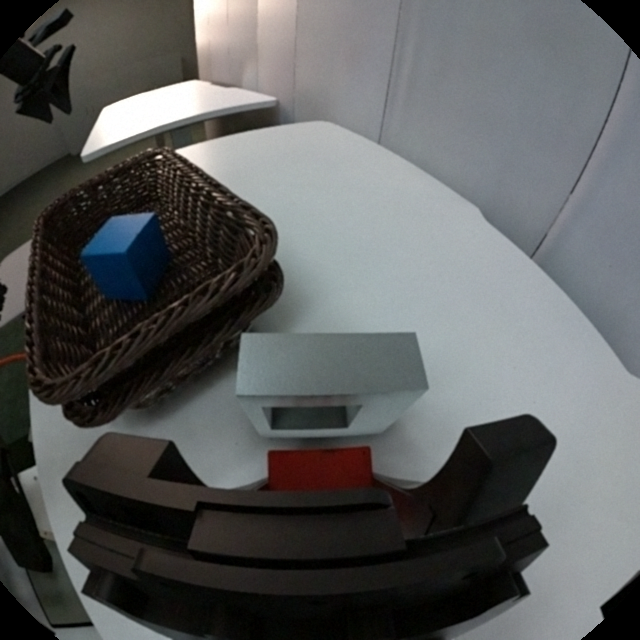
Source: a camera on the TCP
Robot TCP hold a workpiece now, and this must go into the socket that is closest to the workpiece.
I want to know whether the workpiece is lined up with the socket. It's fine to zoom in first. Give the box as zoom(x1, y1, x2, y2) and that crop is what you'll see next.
zoom(200, 340, 430, 570)
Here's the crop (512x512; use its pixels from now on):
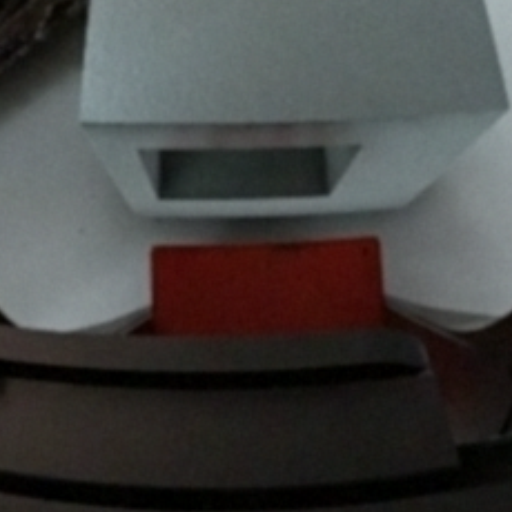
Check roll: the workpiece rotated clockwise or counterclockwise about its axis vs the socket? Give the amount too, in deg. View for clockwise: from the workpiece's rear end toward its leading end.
counterclockwise, 4 deg
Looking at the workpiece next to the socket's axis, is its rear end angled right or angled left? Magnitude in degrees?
0 deg
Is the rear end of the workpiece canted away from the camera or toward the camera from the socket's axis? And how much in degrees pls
away, 8 deg
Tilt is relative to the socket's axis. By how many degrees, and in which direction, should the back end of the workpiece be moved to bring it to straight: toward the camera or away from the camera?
8°, toward the camera
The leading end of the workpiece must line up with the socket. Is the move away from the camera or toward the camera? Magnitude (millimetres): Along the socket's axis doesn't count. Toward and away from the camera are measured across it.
Hard to tell from this view: probably between 6.0 mm toward and 4.0 mm away. A closer look or another angle would help.
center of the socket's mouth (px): (246, 177)
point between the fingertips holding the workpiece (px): (263, 312)
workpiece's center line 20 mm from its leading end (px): (268, 322)
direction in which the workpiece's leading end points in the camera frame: [-0.04, -0.89, 0.46]
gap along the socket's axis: 18.0 mm
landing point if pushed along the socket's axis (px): (262, 178)
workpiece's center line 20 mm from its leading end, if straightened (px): (268, 322)
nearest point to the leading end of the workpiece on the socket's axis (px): (249, 245)
